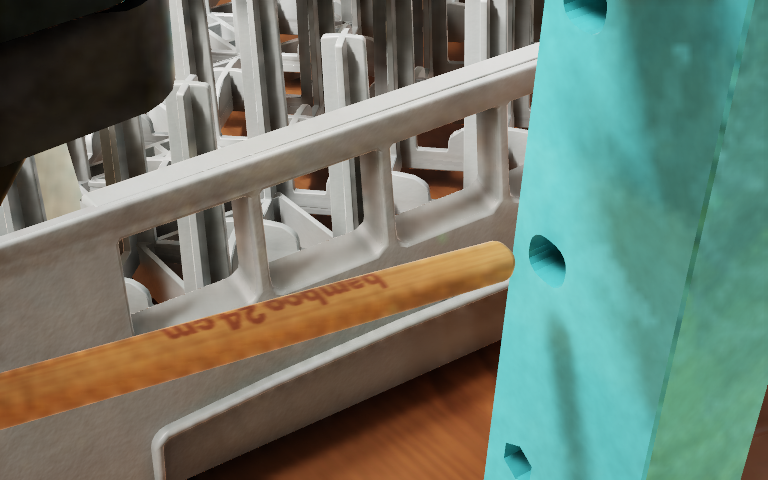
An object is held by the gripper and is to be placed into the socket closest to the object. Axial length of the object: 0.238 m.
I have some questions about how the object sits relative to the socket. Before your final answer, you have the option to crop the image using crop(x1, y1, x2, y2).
crop(390, 110, 640, 360)
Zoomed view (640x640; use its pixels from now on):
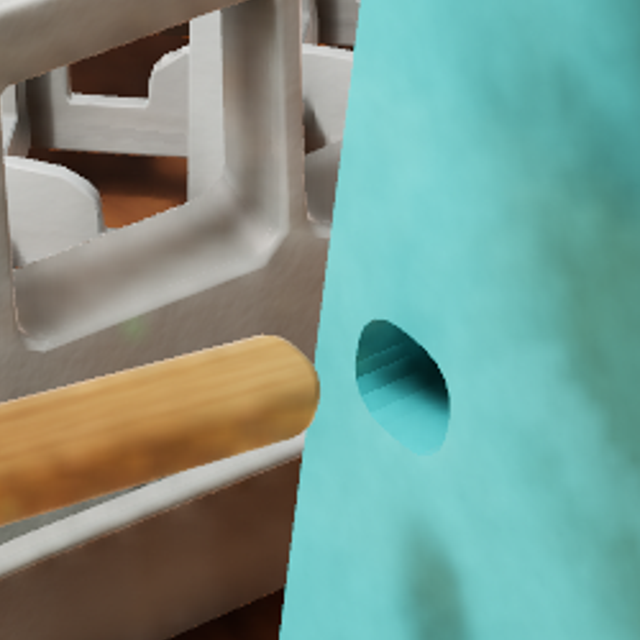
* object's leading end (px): (292,382)
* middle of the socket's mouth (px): (402,387)
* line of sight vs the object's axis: 49.9°
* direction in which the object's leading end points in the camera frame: [0.79, -0.20, 0.58]
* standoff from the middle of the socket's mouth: 11 mm
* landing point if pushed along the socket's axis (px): (405,332)
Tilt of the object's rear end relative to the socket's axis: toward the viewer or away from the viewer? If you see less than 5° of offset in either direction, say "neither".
toward
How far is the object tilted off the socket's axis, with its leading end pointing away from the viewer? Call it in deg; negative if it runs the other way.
+7.2
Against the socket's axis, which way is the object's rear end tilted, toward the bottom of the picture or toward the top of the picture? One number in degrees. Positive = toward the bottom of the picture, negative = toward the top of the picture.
-6.0
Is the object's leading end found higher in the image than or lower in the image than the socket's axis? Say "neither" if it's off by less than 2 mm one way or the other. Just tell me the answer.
higher
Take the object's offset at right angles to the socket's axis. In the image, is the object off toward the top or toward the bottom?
Top
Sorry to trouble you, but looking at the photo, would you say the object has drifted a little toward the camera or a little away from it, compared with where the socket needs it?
toward
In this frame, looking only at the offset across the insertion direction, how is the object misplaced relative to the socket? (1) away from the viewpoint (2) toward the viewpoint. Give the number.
2
